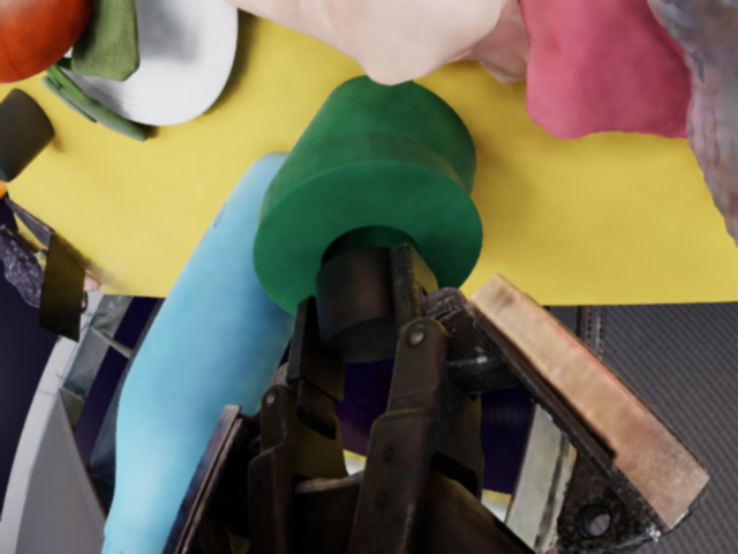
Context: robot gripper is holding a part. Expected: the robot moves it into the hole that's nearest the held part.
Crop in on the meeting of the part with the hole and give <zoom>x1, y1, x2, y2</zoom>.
<zoom>300, 210, 510, 420</zoom>
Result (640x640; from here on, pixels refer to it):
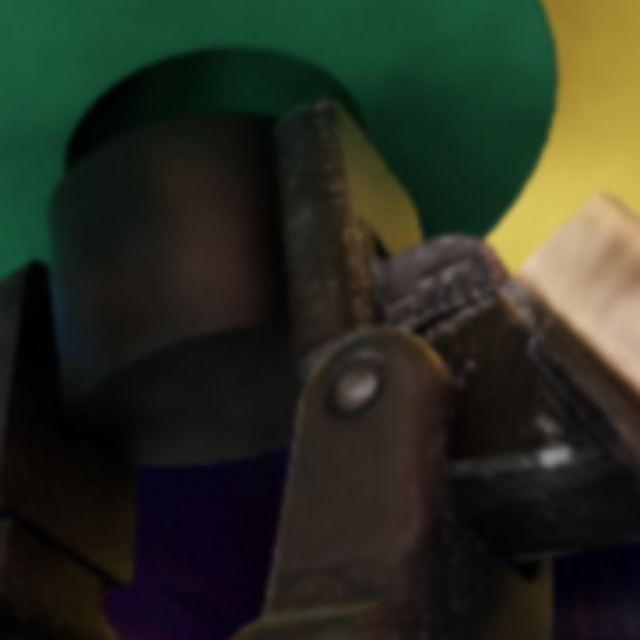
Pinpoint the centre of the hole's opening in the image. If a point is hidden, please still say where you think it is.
(217, 164)
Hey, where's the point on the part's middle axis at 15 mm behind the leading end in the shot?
(216, 311)
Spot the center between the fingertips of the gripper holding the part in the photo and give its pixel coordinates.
(193, 234)
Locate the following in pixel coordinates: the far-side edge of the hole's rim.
(231, 259)
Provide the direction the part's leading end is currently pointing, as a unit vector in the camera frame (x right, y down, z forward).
[-0.19, -0.81, 0.56]
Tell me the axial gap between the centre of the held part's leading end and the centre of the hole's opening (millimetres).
3.8
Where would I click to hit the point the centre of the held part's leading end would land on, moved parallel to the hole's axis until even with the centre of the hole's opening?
(190, 185)
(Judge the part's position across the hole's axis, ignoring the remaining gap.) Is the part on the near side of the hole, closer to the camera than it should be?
No
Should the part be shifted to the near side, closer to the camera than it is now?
Yes
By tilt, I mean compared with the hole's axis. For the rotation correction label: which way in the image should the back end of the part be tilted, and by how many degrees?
Left, 3°
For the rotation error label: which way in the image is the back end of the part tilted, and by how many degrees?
Right, 3°
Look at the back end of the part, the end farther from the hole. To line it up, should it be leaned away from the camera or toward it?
Toward it
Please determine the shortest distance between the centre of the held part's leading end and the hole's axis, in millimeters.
4.9
